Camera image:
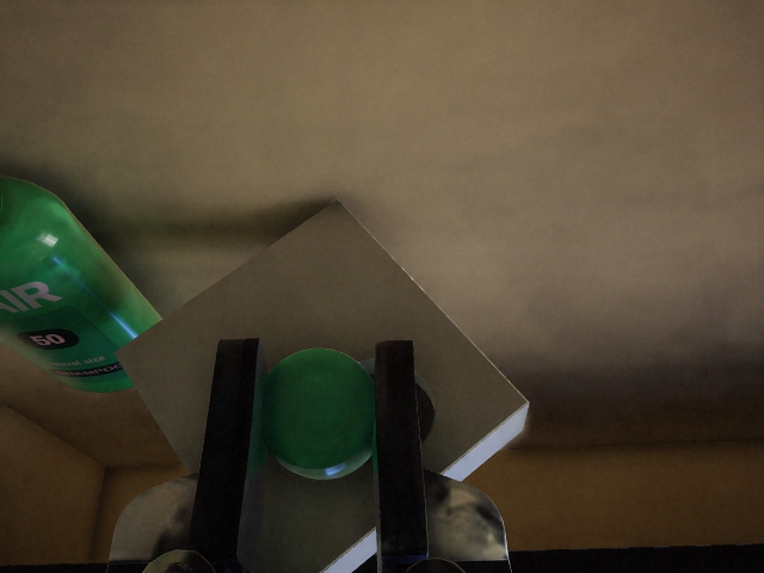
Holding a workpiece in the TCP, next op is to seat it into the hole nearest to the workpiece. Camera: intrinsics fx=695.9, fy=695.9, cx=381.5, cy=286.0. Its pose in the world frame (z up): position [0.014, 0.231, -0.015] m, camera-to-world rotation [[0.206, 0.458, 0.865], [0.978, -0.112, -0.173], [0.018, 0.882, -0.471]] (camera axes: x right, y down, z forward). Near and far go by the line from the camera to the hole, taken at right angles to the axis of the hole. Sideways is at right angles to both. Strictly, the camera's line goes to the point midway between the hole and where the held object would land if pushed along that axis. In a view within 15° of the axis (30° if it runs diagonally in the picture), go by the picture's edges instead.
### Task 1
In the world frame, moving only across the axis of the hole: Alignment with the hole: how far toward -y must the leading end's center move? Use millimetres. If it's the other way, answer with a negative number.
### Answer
-9.5
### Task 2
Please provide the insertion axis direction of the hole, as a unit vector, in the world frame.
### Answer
[0.99, -0.11, 0.00]
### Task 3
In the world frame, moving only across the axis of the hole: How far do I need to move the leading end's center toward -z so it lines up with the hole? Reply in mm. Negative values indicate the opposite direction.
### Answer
5.5
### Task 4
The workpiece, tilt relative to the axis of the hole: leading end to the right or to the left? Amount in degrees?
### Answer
left, 1 degree
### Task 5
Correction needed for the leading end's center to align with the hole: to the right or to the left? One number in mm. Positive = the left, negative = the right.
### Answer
-11.0
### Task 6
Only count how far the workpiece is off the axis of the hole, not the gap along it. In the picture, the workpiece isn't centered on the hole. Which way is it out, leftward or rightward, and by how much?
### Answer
Leftward, 11.0 mm
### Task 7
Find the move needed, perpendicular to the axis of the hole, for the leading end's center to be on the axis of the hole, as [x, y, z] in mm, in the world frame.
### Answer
[1.0, 9.5, -5.5]
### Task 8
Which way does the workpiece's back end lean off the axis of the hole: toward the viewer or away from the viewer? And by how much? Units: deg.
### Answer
toward, 9 degrees
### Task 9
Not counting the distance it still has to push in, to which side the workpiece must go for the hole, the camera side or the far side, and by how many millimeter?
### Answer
To the far side, 1.2 mm.
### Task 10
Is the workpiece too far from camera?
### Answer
No
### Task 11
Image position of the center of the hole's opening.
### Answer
(378, 409)
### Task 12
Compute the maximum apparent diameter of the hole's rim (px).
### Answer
112 px
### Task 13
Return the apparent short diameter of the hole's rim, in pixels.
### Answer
106 px
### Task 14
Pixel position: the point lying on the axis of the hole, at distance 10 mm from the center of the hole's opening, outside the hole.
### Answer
(373, 393)
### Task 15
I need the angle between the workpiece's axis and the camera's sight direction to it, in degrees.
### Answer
11 degrees
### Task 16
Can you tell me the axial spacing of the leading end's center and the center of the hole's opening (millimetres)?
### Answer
11.6 mm
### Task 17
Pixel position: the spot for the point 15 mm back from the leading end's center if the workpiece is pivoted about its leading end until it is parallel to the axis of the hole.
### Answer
(309, 394)
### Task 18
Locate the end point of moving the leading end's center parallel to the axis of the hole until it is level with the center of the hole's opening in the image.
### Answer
(334, 436)
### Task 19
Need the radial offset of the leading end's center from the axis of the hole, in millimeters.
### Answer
11.0 mm
